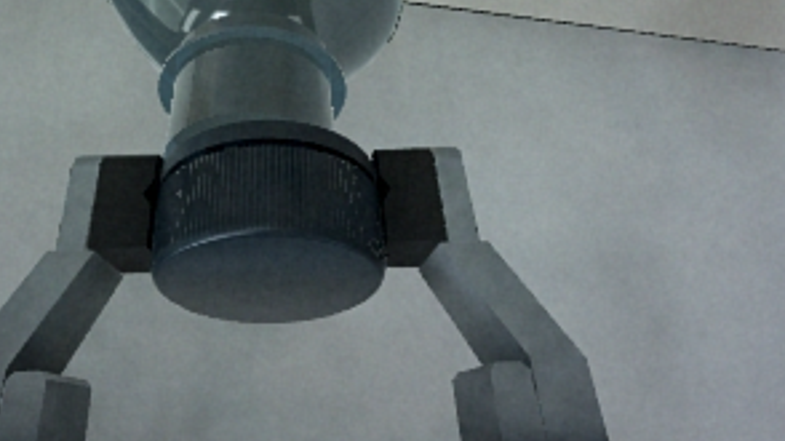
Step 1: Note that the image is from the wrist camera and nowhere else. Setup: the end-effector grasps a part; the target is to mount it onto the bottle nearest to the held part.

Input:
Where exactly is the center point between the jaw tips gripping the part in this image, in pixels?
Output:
[268, 156]
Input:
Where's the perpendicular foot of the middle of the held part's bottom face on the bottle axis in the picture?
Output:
[249, 185]
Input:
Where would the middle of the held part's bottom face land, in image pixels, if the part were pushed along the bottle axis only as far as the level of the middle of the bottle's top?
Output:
[268, 164]
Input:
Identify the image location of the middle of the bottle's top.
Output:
[250, 165]
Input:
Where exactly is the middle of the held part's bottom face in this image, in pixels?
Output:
[268, 184]
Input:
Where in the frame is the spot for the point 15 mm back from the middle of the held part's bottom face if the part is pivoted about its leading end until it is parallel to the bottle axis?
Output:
[268, 263]
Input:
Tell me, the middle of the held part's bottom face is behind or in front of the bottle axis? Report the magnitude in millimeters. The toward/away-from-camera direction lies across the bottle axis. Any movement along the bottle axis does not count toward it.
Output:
0 mm
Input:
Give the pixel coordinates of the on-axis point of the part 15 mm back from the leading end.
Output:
[268, 263]
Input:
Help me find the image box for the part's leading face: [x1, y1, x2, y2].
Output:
[162, 119, 374, 233]
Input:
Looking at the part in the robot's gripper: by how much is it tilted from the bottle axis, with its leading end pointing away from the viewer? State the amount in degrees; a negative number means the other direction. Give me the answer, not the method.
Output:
+1
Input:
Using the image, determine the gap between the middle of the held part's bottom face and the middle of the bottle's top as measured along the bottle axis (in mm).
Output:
4 mm
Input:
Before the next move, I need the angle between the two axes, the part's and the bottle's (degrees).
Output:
1°
